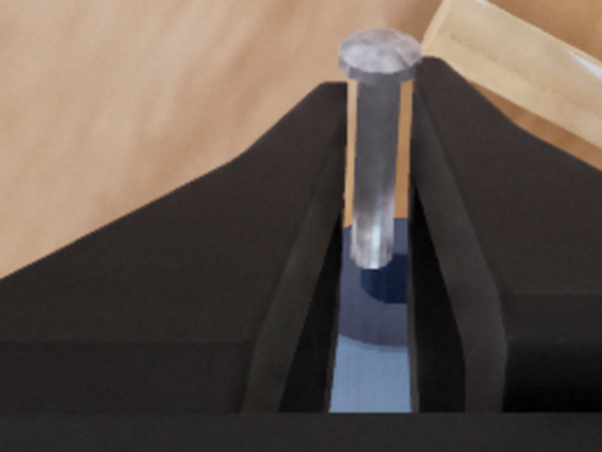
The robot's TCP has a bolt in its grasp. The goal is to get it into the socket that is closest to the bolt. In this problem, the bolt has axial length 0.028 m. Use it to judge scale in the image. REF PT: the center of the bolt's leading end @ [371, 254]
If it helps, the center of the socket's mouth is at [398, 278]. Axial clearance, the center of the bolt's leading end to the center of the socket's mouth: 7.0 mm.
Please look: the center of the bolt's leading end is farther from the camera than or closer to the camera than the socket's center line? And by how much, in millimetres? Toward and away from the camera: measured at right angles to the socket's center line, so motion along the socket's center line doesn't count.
closer, 4.7 mm

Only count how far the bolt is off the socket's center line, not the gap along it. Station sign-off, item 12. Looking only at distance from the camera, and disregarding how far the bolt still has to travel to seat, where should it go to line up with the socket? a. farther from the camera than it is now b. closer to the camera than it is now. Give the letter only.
a

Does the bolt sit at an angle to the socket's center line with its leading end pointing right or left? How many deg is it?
left, 1°
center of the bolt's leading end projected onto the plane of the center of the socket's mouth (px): [369, 305]

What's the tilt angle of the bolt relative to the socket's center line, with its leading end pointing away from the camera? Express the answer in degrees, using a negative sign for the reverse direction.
+2
